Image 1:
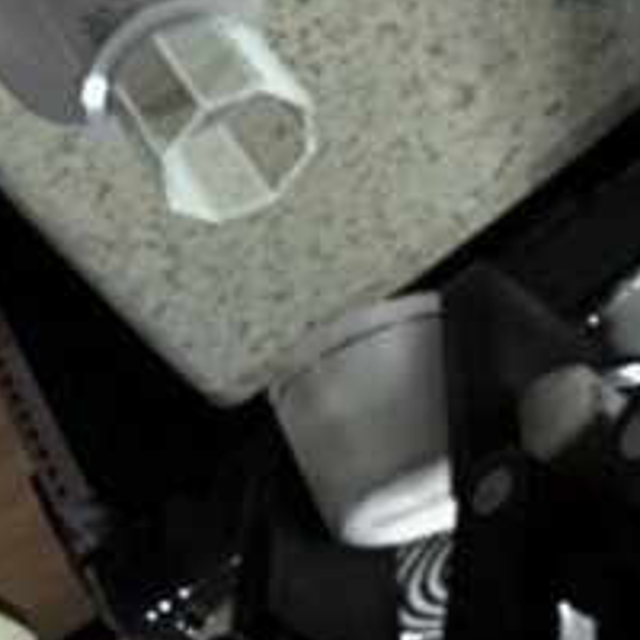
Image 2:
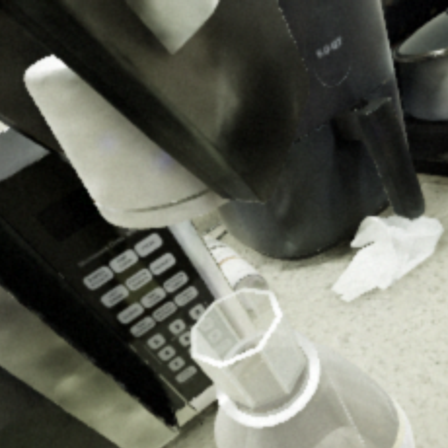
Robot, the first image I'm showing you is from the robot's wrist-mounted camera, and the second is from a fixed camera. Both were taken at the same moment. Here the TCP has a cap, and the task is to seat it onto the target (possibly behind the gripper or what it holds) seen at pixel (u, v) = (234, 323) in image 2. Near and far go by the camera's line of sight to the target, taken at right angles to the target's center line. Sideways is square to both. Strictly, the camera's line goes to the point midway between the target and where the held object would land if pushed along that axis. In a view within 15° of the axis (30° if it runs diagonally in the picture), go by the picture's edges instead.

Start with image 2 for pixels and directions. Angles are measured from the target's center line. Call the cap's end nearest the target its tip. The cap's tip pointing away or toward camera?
away
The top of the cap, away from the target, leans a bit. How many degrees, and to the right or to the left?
7° to the right
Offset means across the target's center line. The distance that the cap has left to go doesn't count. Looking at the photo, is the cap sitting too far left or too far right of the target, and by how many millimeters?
Too far right, 6 mm
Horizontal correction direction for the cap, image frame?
left
